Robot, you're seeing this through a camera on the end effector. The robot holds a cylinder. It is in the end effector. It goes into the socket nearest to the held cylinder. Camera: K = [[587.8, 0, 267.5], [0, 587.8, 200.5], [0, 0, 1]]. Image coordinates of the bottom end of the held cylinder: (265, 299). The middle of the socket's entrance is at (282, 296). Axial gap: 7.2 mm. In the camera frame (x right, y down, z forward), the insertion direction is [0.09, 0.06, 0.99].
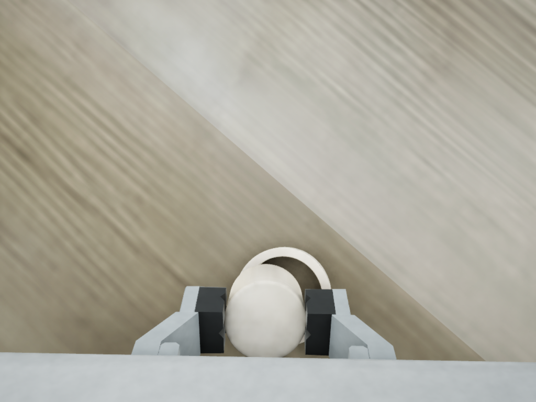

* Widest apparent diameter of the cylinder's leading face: 73 px
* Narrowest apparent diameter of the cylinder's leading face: 70 px
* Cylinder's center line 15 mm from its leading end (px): (265, 310)
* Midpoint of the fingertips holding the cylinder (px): (265, 300)
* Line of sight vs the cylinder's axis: 15.6 deg
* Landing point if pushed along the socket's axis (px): (267, 297)
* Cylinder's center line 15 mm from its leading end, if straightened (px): (261, 303)
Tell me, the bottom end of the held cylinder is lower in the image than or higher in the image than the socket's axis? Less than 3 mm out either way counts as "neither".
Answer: neither
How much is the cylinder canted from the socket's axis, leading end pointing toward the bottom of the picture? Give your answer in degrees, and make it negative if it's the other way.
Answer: -9.7
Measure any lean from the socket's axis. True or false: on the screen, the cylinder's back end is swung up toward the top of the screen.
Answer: False
